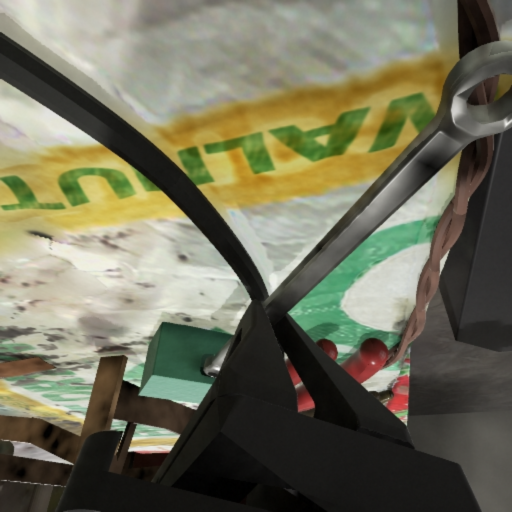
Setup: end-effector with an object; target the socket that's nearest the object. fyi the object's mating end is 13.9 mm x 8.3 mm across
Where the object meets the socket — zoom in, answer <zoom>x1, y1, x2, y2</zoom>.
<zoom>160, 320, 260, 420</zoom>
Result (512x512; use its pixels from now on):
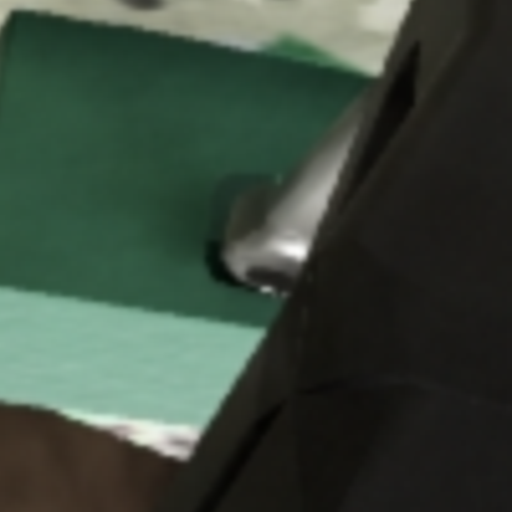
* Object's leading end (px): x=268, y=261
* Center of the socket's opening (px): x=289, y=238
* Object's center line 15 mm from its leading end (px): x=313, y=216
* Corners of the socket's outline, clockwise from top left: x=215, y=165, x=372, y=194, x=364, y=311, x=202, y=283
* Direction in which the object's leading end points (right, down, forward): [-0.41, 0.54, 0.73]
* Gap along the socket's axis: 3 mm
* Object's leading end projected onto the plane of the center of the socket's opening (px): x=261, y=268
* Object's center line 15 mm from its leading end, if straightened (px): x=314, y=218
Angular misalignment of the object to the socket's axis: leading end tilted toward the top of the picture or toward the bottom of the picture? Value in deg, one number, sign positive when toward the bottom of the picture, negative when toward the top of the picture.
+1
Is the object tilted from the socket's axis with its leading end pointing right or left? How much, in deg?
0 deg
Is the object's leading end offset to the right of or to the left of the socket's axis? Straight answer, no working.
Left
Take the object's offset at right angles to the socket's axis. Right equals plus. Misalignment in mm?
-3 mm
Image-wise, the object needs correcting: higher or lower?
Higher
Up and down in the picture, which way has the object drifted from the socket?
Down
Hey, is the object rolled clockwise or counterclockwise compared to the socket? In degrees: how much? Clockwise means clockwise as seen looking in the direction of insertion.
Clockwise, 10 deg
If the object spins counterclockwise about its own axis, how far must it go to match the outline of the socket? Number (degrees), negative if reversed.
+10
